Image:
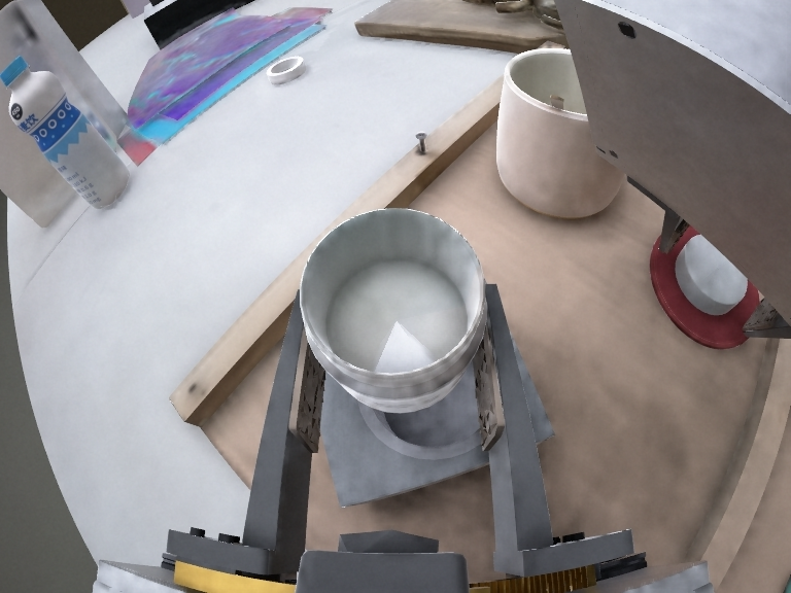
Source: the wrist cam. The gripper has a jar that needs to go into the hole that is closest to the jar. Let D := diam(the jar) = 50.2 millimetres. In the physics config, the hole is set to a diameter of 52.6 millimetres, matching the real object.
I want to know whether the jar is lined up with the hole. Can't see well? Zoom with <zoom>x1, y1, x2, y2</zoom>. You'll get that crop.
<zoom>270, 190, 550, 470</zoom>
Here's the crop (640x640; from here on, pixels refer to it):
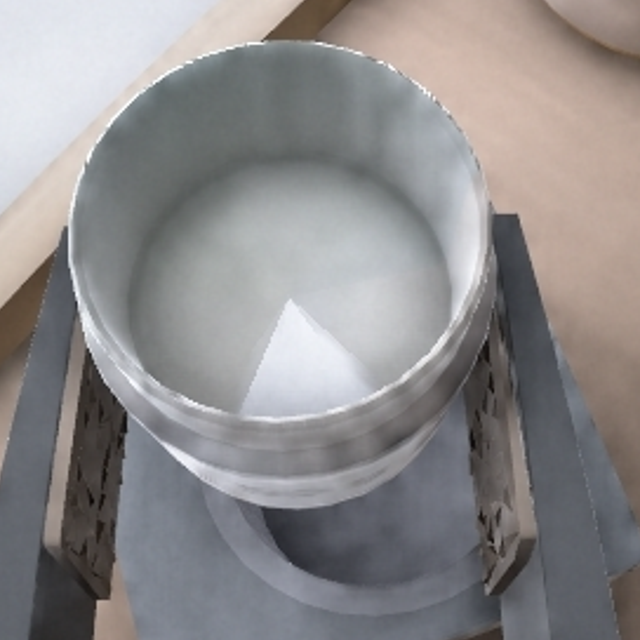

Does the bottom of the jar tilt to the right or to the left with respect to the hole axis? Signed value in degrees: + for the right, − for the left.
-5

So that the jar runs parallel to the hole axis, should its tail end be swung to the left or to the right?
Left

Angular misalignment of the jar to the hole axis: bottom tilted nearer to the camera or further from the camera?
Further

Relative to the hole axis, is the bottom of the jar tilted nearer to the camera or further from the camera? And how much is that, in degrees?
Further, 7°

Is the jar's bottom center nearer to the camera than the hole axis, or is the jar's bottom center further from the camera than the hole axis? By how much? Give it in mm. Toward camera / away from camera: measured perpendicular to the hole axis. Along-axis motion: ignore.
Further, 11.8 mm

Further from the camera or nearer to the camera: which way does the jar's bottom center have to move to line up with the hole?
Nearer

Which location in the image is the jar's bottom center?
[296, 351]

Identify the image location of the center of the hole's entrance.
[372, 434]

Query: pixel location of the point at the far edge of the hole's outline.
[323, 305]

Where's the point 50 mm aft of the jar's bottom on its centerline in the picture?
[277, 215]

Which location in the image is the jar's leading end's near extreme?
[349, 501]

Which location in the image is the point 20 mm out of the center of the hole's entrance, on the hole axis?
[362, 399]

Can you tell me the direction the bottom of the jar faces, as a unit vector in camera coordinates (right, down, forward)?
[0.05, 0.40, 0.92]

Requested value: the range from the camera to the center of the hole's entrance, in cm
15.1 cm

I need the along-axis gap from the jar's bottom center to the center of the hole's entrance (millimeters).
18.6 mm

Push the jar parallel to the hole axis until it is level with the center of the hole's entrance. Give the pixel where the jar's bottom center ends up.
[313, 388]

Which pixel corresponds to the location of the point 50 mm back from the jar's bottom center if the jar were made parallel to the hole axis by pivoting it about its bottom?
[223, 183]

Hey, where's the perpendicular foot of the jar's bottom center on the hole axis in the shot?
[363, 402]
